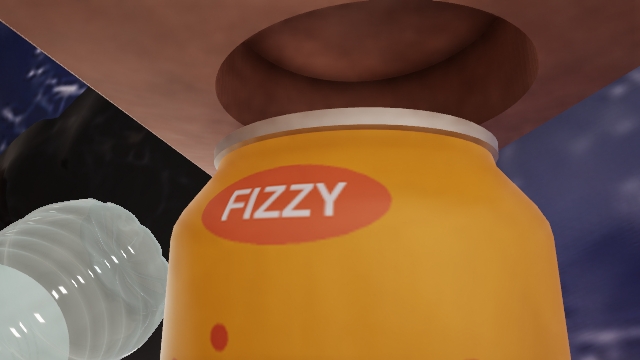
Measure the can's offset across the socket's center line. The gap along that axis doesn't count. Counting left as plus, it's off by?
3.9 mm
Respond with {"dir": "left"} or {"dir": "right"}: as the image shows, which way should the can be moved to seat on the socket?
{"dir": "right"}
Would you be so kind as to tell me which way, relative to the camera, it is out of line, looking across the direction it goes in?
Toward the camera
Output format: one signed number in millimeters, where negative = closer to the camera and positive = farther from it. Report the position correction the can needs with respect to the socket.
6.0
